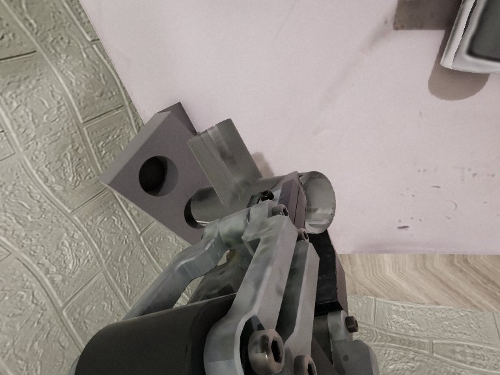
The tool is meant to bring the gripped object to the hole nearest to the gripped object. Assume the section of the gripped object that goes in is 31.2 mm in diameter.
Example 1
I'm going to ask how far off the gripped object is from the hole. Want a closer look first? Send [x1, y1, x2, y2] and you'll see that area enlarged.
[140, 140, 310, 310]
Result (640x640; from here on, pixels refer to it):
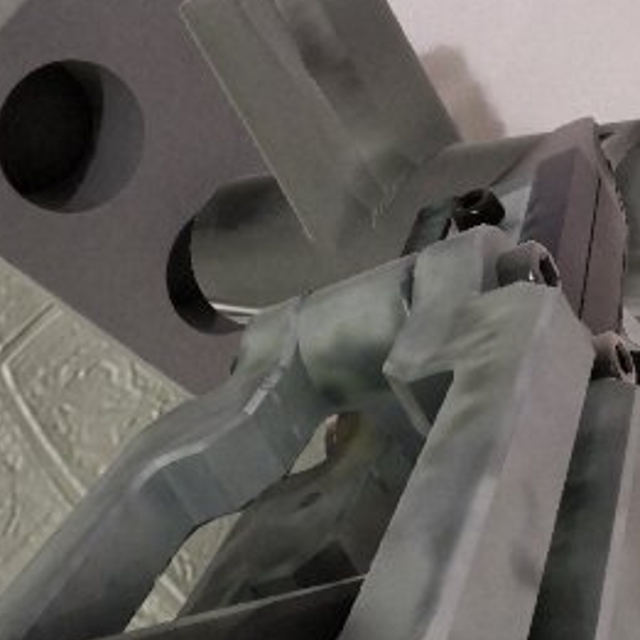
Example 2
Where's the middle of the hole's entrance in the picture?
(228, 267)
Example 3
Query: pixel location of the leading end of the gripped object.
(257, 249)
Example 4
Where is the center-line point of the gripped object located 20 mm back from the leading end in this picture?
(310, 247)
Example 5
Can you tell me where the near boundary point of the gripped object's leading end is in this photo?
(192, 226)
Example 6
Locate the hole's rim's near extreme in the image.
(171, 247)
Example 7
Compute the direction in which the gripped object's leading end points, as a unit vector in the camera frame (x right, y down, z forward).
[-0.62, 0.07, 0.78]
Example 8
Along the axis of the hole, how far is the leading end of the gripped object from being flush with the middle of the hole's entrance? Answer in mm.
32.1 mm
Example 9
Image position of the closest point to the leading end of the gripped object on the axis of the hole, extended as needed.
(304, 296)
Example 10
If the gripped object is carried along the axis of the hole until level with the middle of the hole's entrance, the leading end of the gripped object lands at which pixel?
(183, 224)
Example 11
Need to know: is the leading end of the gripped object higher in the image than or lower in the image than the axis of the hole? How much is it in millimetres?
6.0 mm higher
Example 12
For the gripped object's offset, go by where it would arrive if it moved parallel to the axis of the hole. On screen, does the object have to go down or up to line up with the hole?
Down
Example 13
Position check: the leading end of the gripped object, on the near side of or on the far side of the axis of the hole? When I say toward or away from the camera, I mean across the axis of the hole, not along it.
near side
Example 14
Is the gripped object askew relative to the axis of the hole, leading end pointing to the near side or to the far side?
far side
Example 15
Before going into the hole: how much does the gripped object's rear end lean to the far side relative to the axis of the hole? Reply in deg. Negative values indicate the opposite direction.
-5.1
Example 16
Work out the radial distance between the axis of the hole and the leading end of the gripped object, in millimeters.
16.7
